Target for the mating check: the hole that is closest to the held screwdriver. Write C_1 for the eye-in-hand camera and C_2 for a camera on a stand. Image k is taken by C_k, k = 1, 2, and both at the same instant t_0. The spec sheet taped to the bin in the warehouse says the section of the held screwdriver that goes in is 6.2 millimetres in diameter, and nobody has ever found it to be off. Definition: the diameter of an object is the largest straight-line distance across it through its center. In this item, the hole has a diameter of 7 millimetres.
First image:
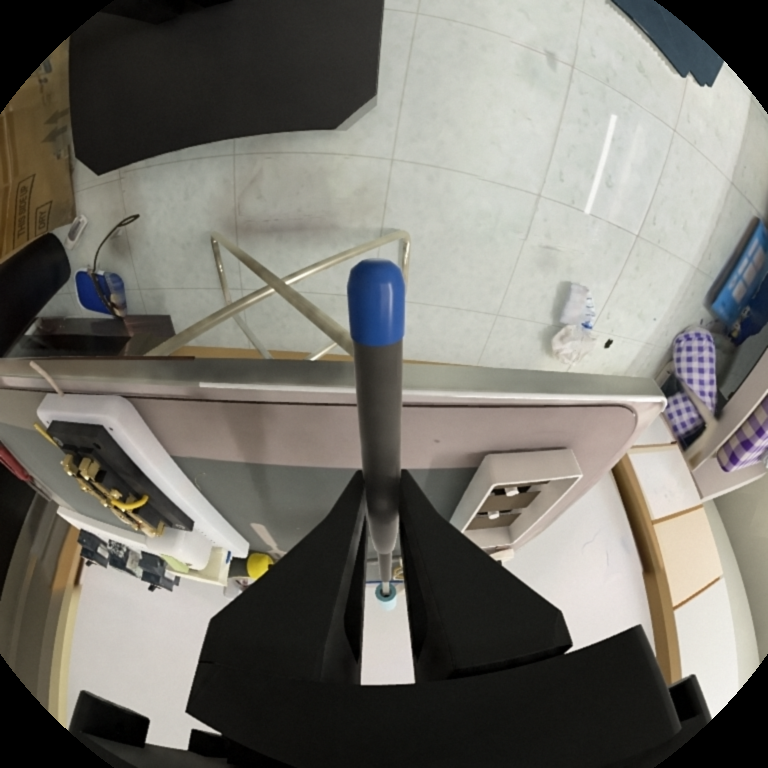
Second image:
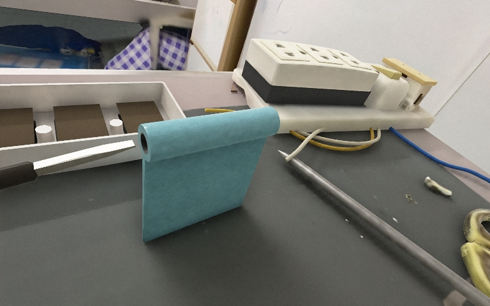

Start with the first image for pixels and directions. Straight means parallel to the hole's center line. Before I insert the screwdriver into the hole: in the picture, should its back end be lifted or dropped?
Dropped
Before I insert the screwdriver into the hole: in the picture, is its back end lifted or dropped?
Lifted
